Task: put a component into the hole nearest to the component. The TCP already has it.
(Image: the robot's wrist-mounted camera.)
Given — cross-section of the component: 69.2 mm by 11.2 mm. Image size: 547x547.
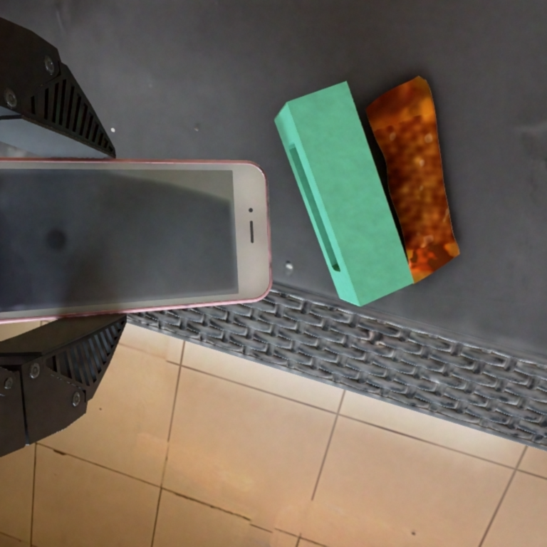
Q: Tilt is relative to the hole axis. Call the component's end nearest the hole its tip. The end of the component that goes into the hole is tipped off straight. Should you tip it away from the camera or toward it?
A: toward
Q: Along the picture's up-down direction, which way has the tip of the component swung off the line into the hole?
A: Downward
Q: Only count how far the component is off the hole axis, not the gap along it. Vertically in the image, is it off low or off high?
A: Low
